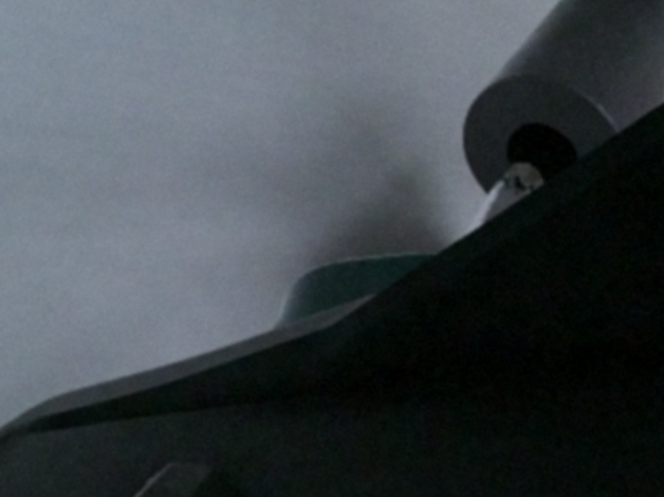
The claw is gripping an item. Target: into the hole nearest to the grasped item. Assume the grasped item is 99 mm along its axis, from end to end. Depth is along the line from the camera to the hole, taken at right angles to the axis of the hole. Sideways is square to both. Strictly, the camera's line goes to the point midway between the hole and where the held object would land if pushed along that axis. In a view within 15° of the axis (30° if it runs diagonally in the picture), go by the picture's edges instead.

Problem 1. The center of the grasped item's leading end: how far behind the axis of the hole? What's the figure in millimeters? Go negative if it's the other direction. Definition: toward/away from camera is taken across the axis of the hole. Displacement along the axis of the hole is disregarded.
-0.1

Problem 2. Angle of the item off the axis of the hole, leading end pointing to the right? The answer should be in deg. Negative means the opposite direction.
-3

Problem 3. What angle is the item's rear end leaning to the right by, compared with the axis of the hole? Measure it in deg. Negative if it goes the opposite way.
3

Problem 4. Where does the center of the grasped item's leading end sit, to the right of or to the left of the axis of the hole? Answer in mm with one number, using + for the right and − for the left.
-0.5

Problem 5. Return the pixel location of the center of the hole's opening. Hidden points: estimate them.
(541, 157)

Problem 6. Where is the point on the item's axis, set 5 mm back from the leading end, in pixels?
(519, 188)

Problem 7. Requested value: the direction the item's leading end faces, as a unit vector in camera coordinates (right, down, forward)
[0.24, -0.50, 0.83]

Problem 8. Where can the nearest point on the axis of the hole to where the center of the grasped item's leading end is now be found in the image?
(531, 172)

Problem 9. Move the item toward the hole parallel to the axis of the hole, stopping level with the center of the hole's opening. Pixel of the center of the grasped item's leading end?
(539, 154)
